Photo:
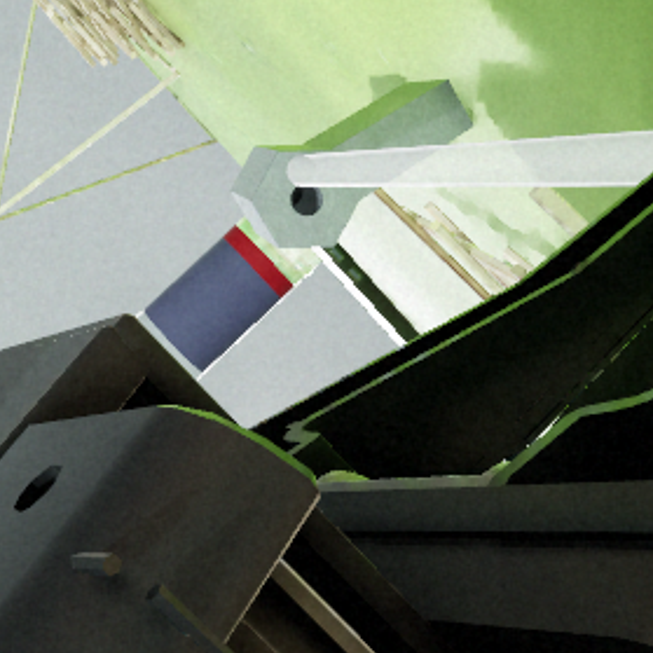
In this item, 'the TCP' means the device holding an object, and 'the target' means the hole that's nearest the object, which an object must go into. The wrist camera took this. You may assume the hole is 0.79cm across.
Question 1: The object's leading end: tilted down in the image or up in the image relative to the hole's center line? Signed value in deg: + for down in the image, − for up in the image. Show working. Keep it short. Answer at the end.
Leading end at (301, 170)
50 mm back along its center line: (393, 167)
If it were straight, that would be at (350, 183)
The difference has a component of 15.6 px up in the image
At about 5.16 px/mm, that's 15.6 / 5.16 = 3.0 mm
Its back end leans asin(3.0 / 50) = 3° that way, so its leading end points down in the image
Answer: 3
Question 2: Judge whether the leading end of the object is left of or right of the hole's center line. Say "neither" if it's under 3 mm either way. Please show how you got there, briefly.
Leading end at (301, 170), hole at (307, 199)
Gap along the axis ≈ 4.1 mm
Pushed straight in, it lands at (298, 169)
Its miss has a component of 8.4 px left
Scale that way ≈ 4.14 px/mm
Offset = 8.4 / 4.14 = 2.0 mm
Answer: neither
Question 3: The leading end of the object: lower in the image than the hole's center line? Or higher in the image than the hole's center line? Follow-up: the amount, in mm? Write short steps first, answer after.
Leading end at (301, 170), hole at (307, 199)
Gap along the axis ≈ 4.1 mm
Pushed straight in, it lands at (298, 169)
Its miss has a component of 29.7 px up in the image
Scale that way ≈ 4.2 px/mm
Offset = 29.7 / 4.2 = 7.1 mm
Answer: 7.1 mm higher
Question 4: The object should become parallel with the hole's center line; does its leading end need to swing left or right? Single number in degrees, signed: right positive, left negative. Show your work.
Leading end at (301, 170)
50 mm back along its center line: (393, 167)
If it were straight, that would be at (350, 183)
The difference has a component of 43.7 px right
At about 5.01 px/mm, that's 43.7 / 5.01 = 8.7 mm
Its back end leans asin(8.7 / 50) = 10° that way, so its leading end points left
Answer: 10
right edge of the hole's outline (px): (323, 199)
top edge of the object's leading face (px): (301, 154)
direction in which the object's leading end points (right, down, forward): [-0.41, -0.03, 0.91]
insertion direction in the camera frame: [-0.24, -0.10, 0.97]
